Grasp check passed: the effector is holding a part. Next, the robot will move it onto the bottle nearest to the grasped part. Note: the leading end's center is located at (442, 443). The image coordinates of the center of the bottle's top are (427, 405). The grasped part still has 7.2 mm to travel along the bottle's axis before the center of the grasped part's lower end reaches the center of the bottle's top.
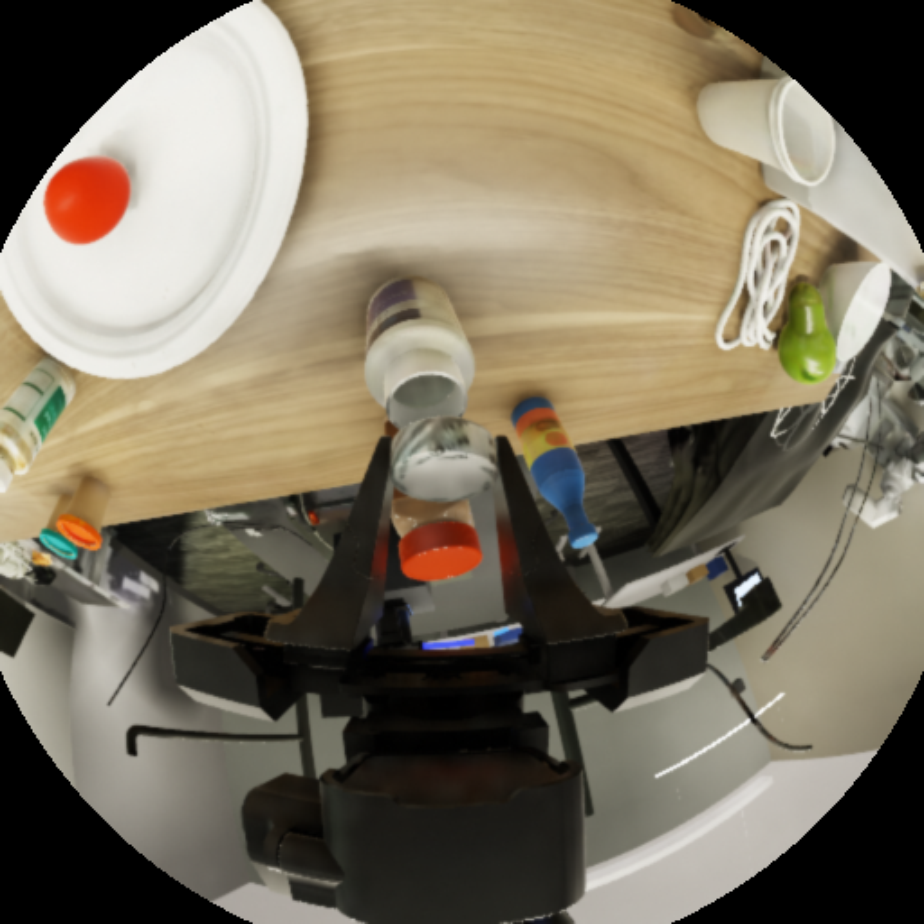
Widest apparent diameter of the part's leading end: 99 px
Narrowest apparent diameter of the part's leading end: 55 px
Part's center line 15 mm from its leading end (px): (443, 478)
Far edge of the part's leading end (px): (448, 467)
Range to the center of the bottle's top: 12.9 cm
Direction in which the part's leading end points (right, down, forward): [-0.05, -0.87, 0.50]
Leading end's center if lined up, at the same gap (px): (430, 418)
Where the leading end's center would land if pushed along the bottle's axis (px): (440, 430)

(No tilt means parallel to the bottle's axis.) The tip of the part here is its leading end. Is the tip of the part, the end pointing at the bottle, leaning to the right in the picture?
Yes

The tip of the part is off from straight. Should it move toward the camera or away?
away

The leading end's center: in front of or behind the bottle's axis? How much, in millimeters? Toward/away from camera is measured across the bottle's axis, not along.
Behind, 14.2 mm

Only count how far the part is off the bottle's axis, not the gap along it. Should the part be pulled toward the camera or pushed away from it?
pulled
